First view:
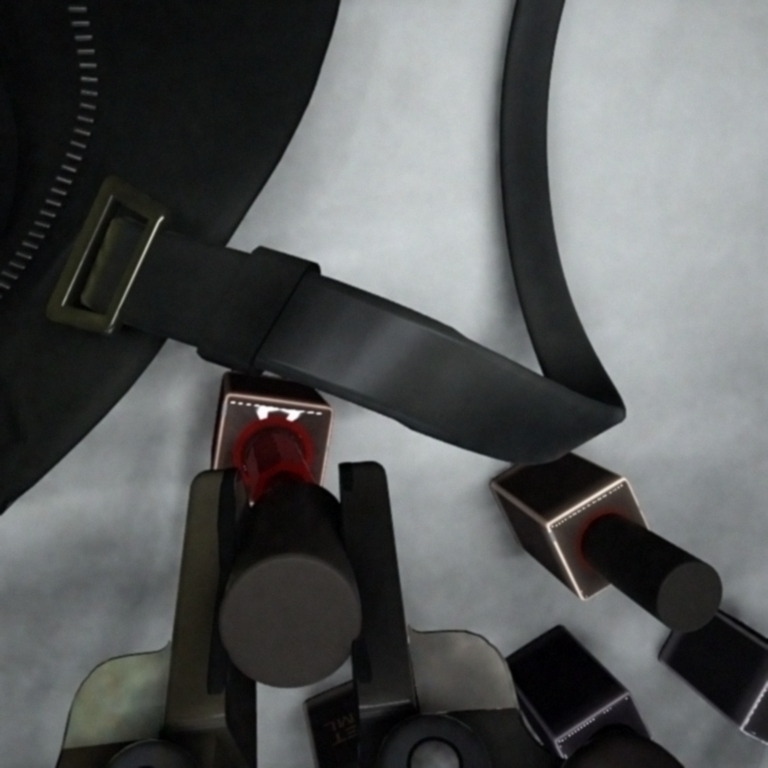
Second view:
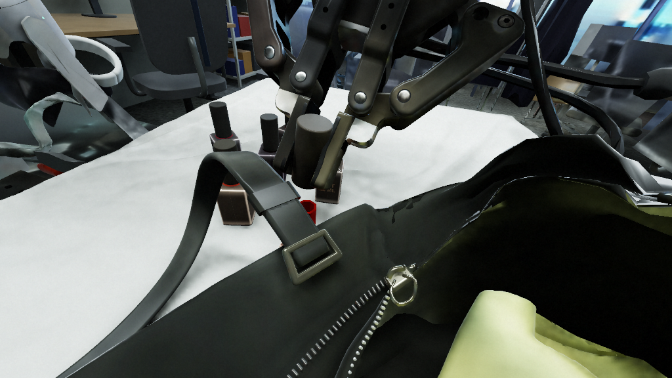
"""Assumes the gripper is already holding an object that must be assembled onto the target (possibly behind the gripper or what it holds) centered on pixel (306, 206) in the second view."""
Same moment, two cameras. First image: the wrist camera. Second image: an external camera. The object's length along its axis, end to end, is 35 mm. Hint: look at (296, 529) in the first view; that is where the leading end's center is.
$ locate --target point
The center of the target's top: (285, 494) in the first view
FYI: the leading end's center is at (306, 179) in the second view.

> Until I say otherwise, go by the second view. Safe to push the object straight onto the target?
Not yet. Swing the object's rear end 5.6° left and 4.7° away from the camera, pivoting on its leading end. Then push it straight on.
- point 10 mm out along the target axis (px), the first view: (290, 509)
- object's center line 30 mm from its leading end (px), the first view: (291, 605)
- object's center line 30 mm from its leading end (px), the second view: (313, 131)
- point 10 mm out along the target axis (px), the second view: (306, 194)
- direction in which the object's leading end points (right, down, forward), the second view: [-0.19, 0.72, 0.67]
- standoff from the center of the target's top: 20.7 mm
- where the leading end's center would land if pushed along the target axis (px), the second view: (306, 206)
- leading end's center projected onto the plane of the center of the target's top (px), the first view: (285, 493)
